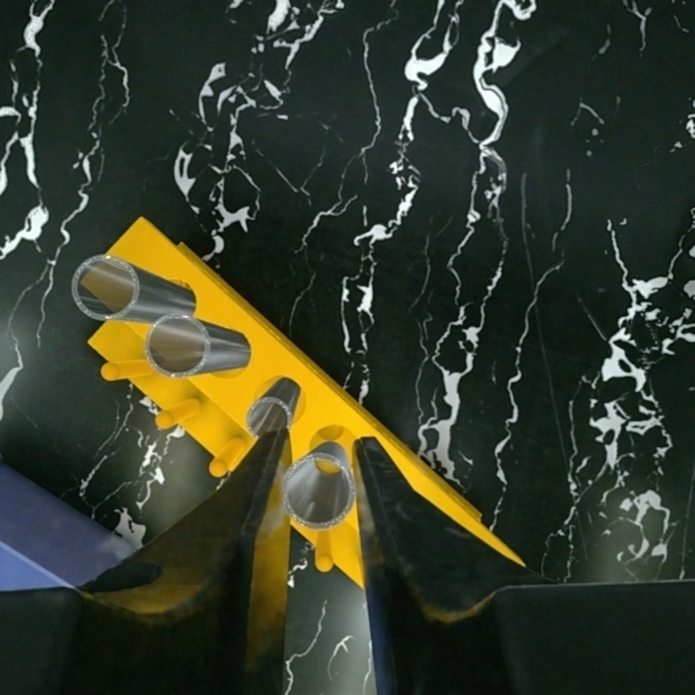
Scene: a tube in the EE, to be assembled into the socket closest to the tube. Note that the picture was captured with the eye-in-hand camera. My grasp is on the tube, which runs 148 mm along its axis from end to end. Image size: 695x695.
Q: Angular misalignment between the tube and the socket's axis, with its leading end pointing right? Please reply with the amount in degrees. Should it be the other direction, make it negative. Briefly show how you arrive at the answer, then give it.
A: Leading end at x=330, y=458
50 mm back along its center line: x=327, y=464
If it were straight, that would be at x=333, y=483
The difference has a component of 5.3 px left
At about 2.8 px/mm, that's 5.3 / 2.8 = 1.9 mm
Its tail end leans asin(1.9 / 50) = 2° that way, so its leading end points right
Answer: +2

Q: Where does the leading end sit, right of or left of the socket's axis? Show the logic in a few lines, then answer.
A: Leading end at x=330, y=458, socket at x=334, y=450
Gap along the axis ≈ 1.9 mm
Pushed straight in, it lands at x=330, y=457
Its miss has a component of 3.9 px left
Scale that way ≈ 2.28 px/mm
Offset = 3.9 / 2.28 = 1.7 mm
Answer: Left

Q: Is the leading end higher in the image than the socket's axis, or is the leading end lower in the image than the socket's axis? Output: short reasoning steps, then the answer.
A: Leading end at x=330, y=458, socket at x=334, y=450
Gap along the axis ≈ 1.9 mm
Pushed straight in, it lands at x=330, y=457
Its miss has a component of 7.2 px down in the image
Scale that way ≈ 2.28 px/mm
Offset = 7.2 / 2.28 = 3.2 mm
Answer: Lower

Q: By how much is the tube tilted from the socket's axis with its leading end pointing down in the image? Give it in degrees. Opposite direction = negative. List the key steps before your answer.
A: Leading end at x=330, y=458
50 mm back along its center line: x=327, y=464
If it were straight, that would be at x=333, y=483
The difference has a component of 18.2 px up in the image
At about 2.8 px/mm, that's 18.2 / 2.8 = 6.5 mm
Its tail end leans asin(6.5 / 50) = 7° that way, so its leading end points down in the image
Answer: +7
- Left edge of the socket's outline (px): x=308, y=450
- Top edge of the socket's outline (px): x=334, y=425
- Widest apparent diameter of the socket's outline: 51 px
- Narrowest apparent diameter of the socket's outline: 49 px
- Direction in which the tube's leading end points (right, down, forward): [-0.01, 0.13, 0.99]
